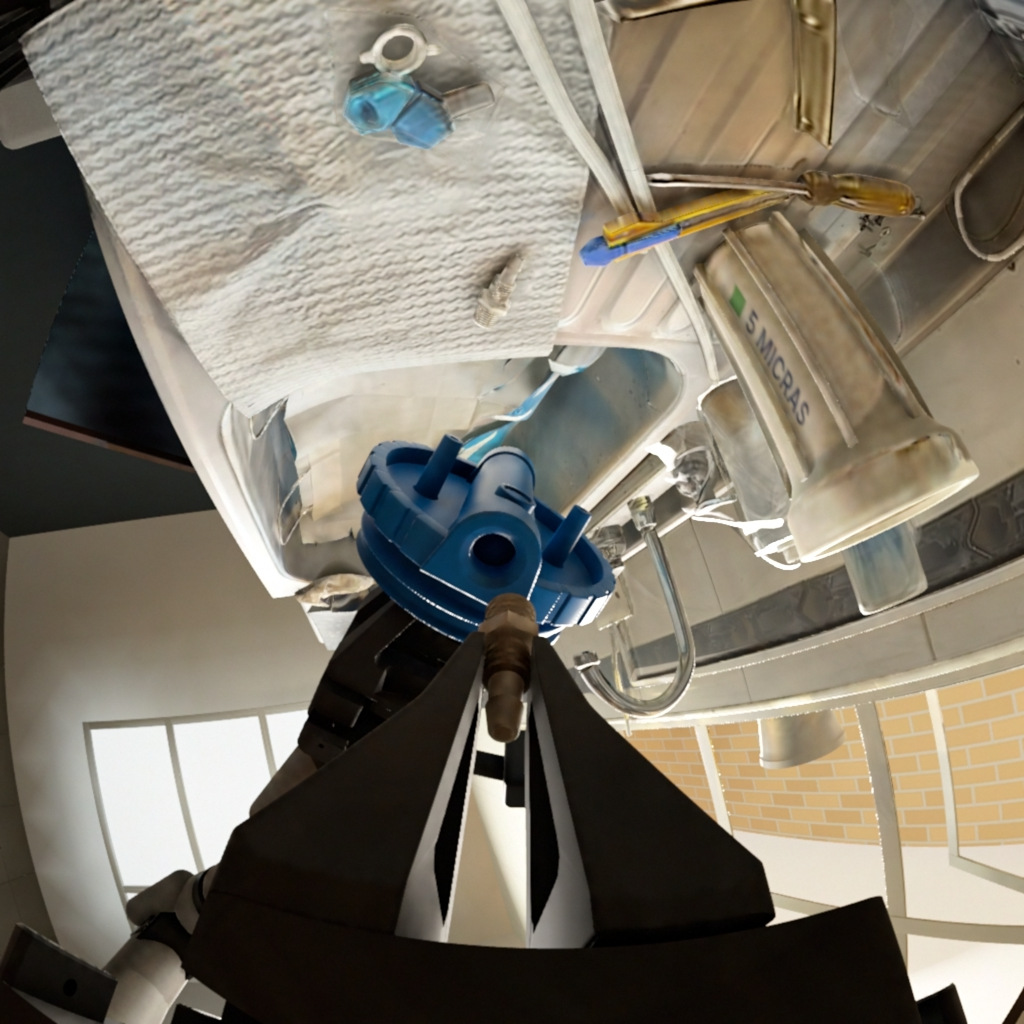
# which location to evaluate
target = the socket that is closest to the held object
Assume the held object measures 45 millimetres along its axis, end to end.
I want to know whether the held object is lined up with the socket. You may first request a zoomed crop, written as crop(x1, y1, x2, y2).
crop(360, 480, 660, 780)
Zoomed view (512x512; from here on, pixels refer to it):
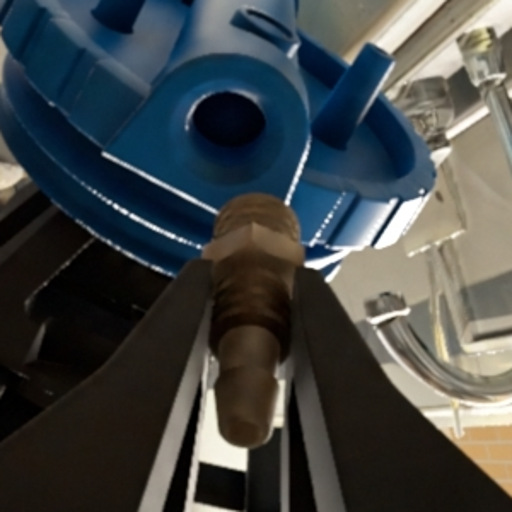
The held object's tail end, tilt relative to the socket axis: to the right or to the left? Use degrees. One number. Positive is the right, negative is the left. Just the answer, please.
0
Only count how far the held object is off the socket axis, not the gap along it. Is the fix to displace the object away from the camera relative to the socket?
No
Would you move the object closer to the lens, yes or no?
Yes
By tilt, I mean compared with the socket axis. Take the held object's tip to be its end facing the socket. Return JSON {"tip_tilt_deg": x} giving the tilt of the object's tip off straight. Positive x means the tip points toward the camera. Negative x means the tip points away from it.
{"tip_tilt_deg": 4}
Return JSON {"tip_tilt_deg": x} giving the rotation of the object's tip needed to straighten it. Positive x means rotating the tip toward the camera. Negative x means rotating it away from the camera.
{"tip_tilt_deg": -4}
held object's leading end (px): [256, 227]
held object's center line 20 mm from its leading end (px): [252, 305]
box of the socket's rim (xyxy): [175, 85, 277, 180]
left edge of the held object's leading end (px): [214, 223]
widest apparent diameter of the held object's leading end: 86 px
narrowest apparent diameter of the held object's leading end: 71 px
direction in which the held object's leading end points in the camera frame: [0.03, -0.35, 0.93]
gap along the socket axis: 15 mm
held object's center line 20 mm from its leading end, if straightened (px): [253, 297]
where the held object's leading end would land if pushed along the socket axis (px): [259, 187]
